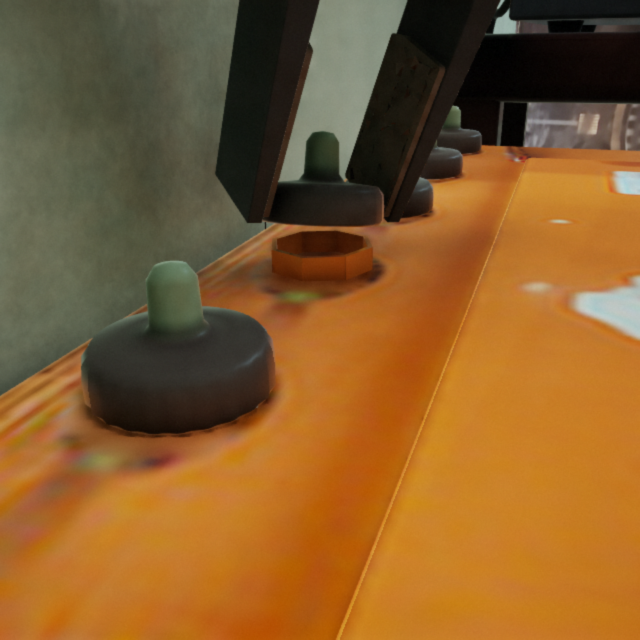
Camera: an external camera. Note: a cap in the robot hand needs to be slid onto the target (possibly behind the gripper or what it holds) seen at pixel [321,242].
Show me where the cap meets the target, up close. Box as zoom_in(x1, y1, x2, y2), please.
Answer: zoom_in(230, 100, 430, 300)
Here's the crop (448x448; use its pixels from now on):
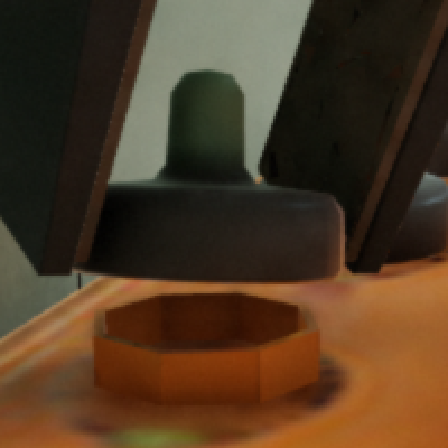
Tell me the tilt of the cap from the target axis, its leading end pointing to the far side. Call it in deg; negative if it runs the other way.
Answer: -10.3
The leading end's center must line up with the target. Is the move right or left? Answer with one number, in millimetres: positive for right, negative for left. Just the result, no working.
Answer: 0.3
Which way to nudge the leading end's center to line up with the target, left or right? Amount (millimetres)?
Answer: 0.3 mm right
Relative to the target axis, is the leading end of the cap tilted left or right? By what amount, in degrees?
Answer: 2.9° left
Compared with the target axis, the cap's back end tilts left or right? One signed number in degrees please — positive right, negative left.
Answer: 2.9
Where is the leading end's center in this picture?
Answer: (201, 273)
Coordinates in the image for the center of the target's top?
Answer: (204, 319)
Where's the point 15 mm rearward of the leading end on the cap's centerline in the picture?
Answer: (205, 152)
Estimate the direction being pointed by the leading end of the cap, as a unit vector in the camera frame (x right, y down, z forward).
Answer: [-0.04, 0.98, 0.21]
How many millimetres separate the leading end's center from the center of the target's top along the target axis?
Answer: 6.1 mm
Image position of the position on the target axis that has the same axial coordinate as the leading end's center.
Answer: (203, 273)
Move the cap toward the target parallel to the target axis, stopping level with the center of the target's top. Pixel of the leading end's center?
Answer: (201, 319)
